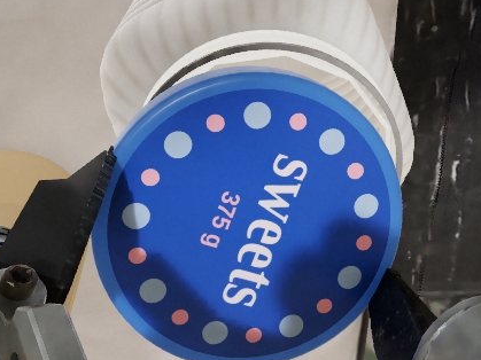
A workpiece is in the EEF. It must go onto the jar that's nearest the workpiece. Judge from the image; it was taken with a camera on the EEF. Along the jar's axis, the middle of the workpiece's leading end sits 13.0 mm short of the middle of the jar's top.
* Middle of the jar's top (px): (267, 174)
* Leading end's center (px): (249, 213)
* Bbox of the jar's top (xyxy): [130, 44, 404, 280]
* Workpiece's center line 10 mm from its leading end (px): (254, 226)
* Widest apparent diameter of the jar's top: 274 px
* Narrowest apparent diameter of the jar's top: 235 px
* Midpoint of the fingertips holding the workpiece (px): (249, 202)
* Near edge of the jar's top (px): (264, 42)
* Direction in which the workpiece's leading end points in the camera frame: [-0.19, -0.22, 0.96]
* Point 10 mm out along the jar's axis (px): (268, 191)
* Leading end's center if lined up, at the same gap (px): (268, 197)
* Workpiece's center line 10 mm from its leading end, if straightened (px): (249, 234)
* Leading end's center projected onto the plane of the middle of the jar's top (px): (248, 190)
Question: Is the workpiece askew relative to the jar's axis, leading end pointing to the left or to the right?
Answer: Left
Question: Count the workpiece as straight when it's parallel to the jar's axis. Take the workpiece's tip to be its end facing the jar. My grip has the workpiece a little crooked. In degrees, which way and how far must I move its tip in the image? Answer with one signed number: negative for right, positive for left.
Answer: -8°
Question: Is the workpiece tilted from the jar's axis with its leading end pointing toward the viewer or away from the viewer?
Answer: Away
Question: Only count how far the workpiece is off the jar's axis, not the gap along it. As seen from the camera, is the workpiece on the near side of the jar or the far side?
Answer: far
